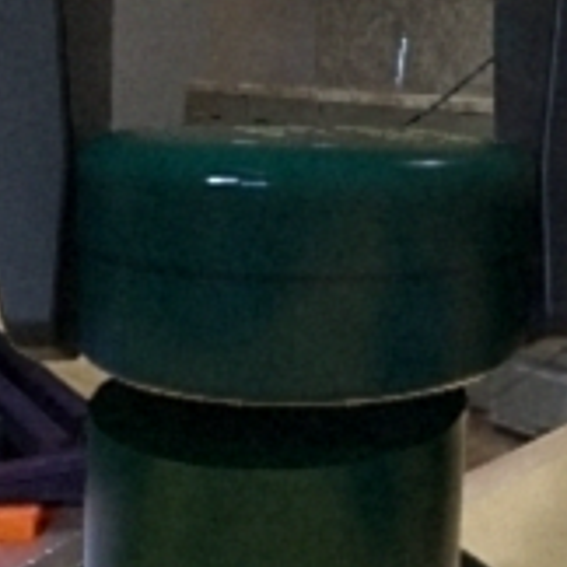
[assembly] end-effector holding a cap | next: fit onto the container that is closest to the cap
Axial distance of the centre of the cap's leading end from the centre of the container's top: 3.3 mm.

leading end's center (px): [310, 332]
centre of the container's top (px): [285, 390]
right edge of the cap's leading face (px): [520, 330]
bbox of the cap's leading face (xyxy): [77, 284, 525, 409]
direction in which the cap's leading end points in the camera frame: [-0.04, 1.00, 0.05]
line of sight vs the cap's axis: 75°
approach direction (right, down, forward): [-0.05, 1.00, 0.06]
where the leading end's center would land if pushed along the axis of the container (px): [308, 366]
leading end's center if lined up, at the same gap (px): [287, 352]

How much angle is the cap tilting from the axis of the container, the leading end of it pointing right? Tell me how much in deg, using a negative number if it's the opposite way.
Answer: 1

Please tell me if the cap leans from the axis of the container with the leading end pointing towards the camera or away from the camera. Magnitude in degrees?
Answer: 1° towards

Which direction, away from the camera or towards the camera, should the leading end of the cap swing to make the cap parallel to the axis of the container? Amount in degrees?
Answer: 1° away

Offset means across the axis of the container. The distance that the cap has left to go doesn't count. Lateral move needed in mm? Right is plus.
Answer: -1.9 mm

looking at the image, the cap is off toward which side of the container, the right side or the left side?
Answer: the right side

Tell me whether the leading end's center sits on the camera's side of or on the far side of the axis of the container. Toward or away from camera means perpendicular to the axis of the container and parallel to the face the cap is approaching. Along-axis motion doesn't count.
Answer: far side

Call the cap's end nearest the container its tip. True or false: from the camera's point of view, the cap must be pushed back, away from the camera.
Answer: False
